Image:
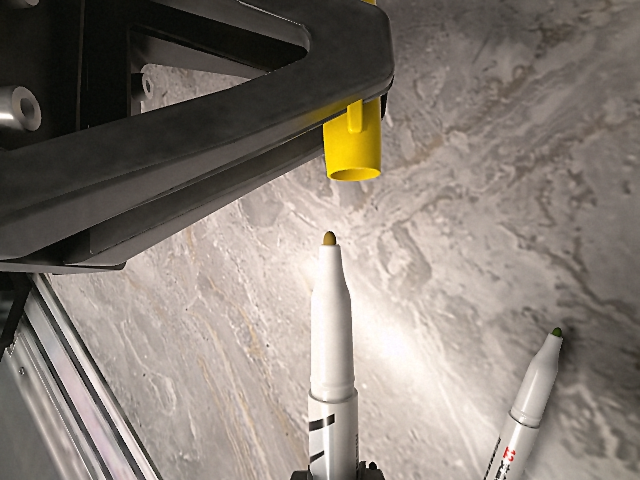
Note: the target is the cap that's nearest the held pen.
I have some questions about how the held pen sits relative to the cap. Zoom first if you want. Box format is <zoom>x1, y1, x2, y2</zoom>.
<zoom>160, 100, 440, 380</zoom>
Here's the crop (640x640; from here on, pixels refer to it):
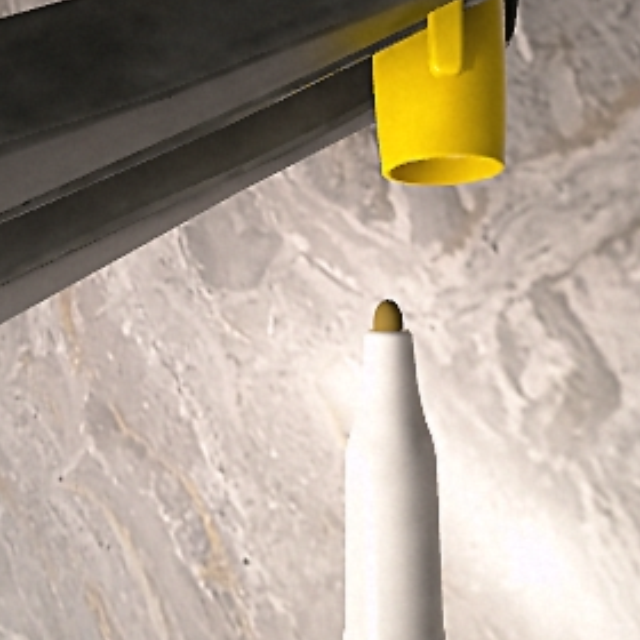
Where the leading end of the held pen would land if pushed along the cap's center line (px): [382, 165]

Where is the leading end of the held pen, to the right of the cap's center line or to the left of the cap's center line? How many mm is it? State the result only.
Left, 5.3 mm

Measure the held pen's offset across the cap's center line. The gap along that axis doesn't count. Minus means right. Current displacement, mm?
5.3 mm

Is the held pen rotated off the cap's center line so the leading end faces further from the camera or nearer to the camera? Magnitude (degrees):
Nearer, 11°
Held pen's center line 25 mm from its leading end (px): [393, 585]
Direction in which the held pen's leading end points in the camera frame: [-0.02, -1.00, -0.10]
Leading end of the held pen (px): [387, 299]
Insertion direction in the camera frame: [-0.04, -0.99, 0.10]

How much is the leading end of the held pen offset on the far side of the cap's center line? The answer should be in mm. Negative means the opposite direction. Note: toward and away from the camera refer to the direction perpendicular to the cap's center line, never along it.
-3.1

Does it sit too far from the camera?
No.
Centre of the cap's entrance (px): [443, 171]
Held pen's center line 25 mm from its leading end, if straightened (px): [399, 600]
